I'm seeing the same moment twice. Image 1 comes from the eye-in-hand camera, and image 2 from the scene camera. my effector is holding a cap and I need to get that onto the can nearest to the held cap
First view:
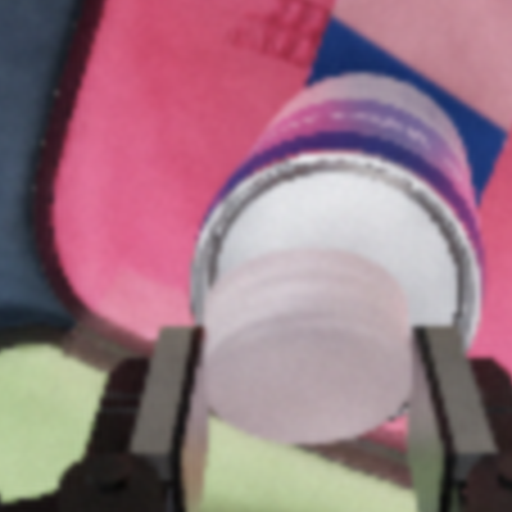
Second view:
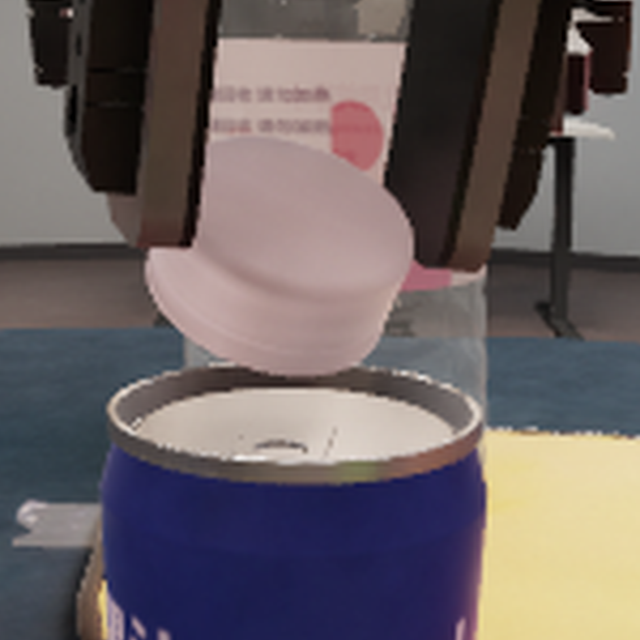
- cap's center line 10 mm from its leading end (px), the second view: (286, 233)
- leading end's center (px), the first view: (305, 314)
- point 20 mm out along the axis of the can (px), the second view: (294, 277)

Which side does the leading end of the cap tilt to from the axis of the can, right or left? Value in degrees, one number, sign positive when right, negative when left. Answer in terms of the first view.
-14

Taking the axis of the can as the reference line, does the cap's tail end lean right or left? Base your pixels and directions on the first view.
right

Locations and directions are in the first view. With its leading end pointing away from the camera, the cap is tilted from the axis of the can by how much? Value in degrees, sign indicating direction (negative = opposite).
-30
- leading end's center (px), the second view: (265, 290)
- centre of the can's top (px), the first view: (335, 293)
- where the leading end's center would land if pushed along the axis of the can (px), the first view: (315, 280)
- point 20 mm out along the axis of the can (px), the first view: (325, 332)
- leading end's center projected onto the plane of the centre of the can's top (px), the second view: (266, 419)
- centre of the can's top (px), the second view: (294, 421)
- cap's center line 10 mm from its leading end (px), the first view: (307, 365)

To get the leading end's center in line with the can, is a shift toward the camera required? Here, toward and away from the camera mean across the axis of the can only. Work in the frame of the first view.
no

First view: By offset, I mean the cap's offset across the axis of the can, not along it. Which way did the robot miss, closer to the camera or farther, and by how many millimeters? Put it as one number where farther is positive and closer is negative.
-1.3 mm

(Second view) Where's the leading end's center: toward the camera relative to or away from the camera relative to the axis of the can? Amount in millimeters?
away, 1.0 mm
